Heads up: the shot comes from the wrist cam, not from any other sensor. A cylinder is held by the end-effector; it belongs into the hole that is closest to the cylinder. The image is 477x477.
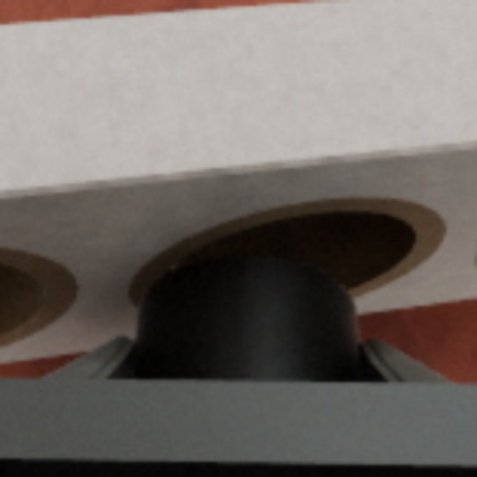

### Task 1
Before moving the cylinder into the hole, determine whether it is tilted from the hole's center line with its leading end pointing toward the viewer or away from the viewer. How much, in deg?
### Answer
Away, 13°
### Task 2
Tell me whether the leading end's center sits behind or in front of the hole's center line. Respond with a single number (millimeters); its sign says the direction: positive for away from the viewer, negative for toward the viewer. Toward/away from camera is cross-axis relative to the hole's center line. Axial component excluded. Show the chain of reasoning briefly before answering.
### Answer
Leading end at [247, 314], hole at [288, 266]
Gap along the axis ≈ 4.0 mm
Pushed straight in, it lands at [241, 283]
Its miss has a component of 6.5 px away from the viewer
Scale that way ≈ 2.49 px/mm
Offset = 6.5 / 2.49 = 2.6 mm
Answer: 2.6
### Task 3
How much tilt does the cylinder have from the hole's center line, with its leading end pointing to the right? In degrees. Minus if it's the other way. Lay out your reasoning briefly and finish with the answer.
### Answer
Leading end at [247, 314]
10 mm back along its center line: [247, 390]
If it were straight, that would be at [262, 395]
The difference has a component of 13.4 px to the left
At about 7.97 px/mm, that's 13.4 / 7.97 = 1.7 mm
Its back end leans asin(1.7 / 10) = 10° that way, so its leading end points to the right
Answer: 10
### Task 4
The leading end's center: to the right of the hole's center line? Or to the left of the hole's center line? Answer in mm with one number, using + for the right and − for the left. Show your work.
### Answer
Leading end at [247, 314], hole at [288, 266]
Gap along the axis ≈ 4.0 mm
Pushed straight in, it lands at [241, 283]
Its miss has a component of 50.1 px to the left
Scale that way ≈ 7.53 px/mm
Offset = 50.1 / 7.53 = 6.7 mm
Answer: -6.7
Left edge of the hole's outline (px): [160, 294]
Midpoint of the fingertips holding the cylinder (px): [239, 366]
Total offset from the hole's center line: 7.1 mm
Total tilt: 16°
